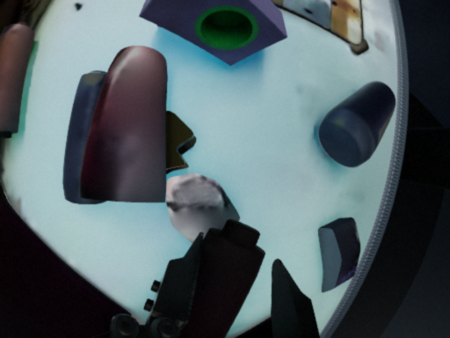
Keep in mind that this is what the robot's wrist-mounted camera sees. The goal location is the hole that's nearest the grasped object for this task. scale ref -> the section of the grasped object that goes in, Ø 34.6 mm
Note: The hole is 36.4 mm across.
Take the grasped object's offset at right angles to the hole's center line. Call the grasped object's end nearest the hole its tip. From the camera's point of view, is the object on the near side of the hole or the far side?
The far side.
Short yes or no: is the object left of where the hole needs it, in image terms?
No
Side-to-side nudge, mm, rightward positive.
-11.0 mm
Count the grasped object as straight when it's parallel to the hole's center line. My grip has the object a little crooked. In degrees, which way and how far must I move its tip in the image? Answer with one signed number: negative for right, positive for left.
22.6°
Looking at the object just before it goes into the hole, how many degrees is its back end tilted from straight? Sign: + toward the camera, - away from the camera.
-2.6°
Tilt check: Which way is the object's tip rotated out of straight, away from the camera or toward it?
The tip is rotated 2.6° toward the camera.
